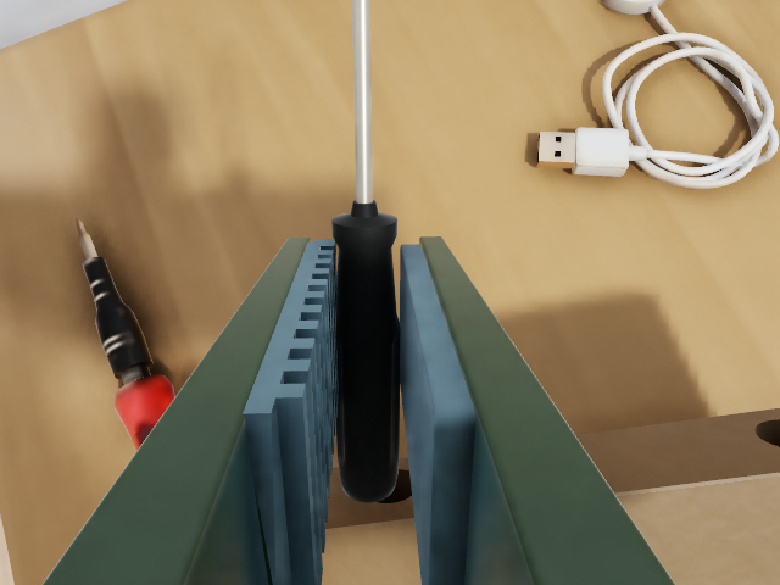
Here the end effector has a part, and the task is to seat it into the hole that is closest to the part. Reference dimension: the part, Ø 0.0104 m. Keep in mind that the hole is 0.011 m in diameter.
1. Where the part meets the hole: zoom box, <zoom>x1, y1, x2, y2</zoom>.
<zoom>140, 185, 540, 585</zoom>
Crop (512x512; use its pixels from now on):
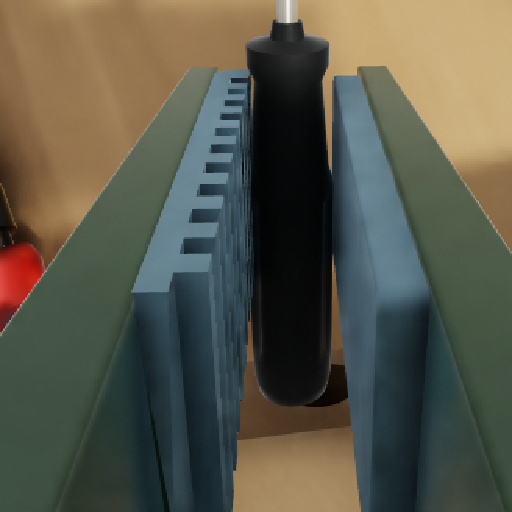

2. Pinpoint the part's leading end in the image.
[292, 387]

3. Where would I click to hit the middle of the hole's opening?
[323, 384]

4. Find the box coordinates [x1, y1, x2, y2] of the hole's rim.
[288, 364, 359, 407]

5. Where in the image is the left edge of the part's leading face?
[258, 391]

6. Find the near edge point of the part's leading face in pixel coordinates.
[296, 413]

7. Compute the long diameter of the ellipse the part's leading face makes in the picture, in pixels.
70

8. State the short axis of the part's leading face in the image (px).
49

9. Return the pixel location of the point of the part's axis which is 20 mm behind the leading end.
[290, 260]

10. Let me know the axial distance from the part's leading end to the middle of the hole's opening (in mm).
7.3

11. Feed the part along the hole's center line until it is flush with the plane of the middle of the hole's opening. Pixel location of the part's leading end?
[302, 434]

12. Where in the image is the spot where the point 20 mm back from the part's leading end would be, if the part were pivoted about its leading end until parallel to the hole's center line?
[265, 251]

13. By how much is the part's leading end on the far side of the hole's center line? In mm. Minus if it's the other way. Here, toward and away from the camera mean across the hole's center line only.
-10.5

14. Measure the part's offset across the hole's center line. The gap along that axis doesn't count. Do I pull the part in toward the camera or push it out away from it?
Push it out away from the camera, 10.5 mm.

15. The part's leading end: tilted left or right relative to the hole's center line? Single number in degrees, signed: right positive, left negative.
-8

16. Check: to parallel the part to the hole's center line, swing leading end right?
Yes

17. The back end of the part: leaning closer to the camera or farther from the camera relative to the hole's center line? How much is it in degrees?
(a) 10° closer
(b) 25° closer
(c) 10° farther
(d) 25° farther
a
